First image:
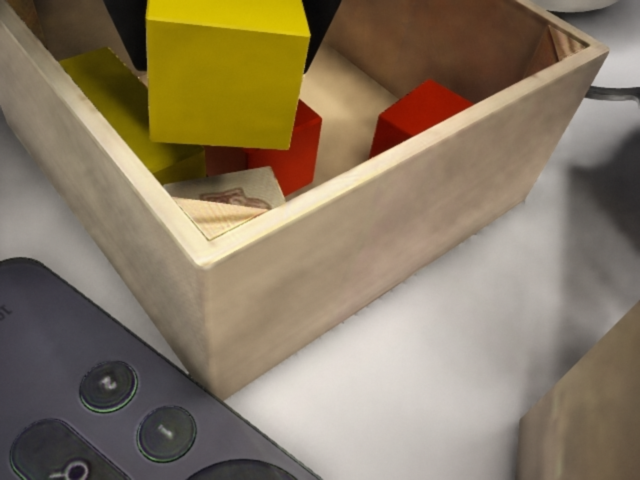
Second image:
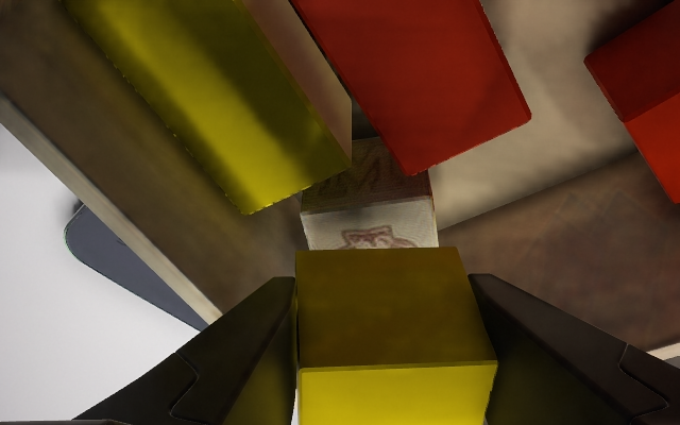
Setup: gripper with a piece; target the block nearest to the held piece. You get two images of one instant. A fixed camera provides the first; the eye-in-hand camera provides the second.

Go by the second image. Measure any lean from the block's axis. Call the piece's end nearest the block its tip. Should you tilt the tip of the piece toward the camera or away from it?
toward

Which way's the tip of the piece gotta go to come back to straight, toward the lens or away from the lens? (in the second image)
Toward

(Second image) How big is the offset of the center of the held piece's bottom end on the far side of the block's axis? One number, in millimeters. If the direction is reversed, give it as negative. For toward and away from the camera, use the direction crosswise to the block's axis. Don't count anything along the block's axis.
-10

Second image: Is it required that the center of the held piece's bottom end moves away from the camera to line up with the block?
yes

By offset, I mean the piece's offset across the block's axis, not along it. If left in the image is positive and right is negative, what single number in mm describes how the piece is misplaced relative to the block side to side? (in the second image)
+1 mm

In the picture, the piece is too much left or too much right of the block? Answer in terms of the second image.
Too much left

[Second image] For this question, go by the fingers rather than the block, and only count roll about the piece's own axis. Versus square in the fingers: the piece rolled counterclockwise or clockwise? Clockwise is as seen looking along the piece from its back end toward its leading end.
clockwise

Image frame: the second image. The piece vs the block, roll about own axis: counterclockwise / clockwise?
clockwise

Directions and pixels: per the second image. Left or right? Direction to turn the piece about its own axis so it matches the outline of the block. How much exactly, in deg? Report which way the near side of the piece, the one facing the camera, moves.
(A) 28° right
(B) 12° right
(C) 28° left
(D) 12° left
D
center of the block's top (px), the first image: (231, 213)
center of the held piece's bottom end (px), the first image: (219, 106)
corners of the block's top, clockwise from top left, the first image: (160, 182), (271, 163), (306, 245), (184, 272)
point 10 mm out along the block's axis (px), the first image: (230, 185)
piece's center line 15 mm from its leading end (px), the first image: (224, 46)
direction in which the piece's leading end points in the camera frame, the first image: [-0.19, 0.67, 0.72]
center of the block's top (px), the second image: (374, 254)
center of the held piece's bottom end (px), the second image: (371, 306)
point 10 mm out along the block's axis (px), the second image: (376, 285)
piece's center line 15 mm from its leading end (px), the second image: (382, 368)
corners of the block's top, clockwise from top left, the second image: (298, 214), (433, 195), (444, 290), (324, 304)
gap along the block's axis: 25 mm
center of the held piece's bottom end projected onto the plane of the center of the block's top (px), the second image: (369, 220)
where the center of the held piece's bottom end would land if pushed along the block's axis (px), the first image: (222, 184)

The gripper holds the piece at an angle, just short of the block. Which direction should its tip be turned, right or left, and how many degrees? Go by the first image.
Right, 5 degrees
